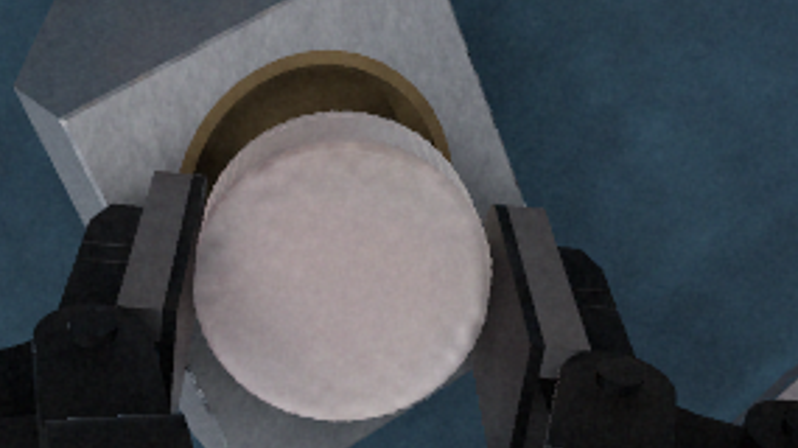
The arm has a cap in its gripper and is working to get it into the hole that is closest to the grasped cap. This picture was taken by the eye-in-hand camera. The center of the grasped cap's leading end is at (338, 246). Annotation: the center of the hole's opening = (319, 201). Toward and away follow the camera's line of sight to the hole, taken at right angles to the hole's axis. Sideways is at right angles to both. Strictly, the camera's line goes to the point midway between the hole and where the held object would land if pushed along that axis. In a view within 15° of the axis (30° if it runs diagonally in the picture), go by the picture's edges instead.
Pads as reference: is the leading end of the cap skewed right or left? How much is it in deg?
0°
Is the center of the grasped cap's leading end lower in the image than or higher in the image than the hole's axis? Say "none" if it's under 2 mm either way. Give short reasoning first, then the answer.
Leading end at (338, 246), hole at (319, 201)
Gap along the axis ≈ 9.2 mm
Pushed straight in, it lands at (312, 230)
Its miss has a component of 28.7 px down in the image
Scale that way ≈ 6.88 px/mm
Offset = 28.7 / 6.88 = 4.2 mm
=> lower
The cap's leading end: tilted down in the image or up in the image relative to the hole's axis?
up
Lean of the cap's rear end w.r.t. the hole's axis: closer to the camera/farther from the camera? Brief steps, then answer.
Leading end at (338, 246)
10 mm back along its center line: (340, 268)
If it were straight, that would be at (369, 264)
The difference has a component of 20.0 px closer to the camera
At about 6.55 px/mm, that's 20.0 / 6.55 = 3.1 mm
Its rear end leans asin(3.1 / 10) = 18° that way, so its leading end points farther from the camera
=> closer
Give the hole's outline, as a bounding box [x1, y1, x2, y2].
[188, 64, 441, 333]
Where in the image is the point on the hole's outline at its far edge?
(421, 260)
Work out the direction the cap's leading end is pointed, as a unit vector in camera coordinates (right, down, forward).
[-0.01, -0.27, 0.96]
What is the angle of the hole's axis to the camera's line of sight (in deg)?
27°
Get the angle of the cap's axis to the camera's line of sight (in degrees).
18°
